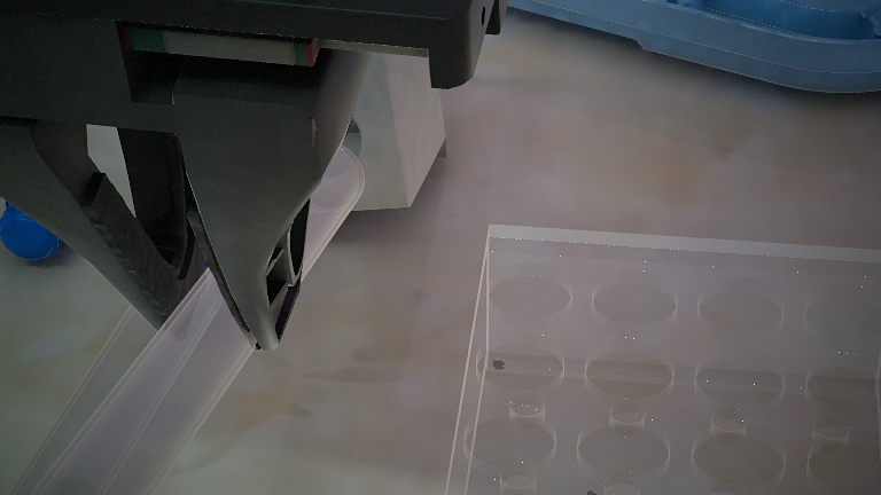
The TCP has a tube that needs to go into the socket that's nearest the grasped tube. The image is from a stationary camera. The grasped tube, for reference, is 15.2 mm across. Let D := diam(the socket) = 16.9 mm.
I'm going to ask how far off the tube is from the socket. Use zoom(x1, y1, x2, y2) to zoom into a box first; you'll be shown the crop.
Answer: zoom(250, 80, 440, 270)
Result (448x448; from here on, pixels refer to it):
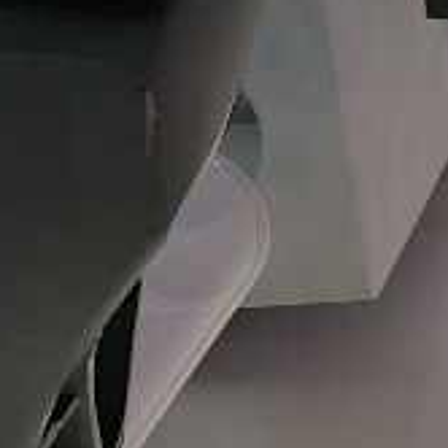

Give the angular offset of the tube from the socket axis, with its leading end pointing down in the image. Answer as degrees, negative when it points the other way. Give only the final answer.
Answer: 3

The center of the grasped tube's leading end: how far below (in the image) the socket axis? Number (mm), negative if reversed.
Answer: 5

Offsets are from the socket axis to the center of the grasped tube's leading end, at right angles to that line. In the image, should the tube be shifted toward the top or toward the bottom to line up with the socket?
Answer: Toward the top
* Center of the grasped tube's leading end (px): x=183, y=227
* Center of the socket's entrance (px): x=166, y=139
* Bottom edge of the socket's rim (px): x=169, y=230
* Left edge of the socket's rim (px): x=71, y=132
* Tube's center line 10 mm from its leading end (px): x=154, y=267
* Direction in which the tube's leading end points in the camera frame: [0.19, -0.36, 0.91]
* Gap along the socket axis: 8 mm
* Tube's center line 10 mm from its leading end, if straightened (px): x=155, y=273
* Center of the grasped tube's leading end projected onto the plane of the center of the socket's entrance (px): x=204, y=193
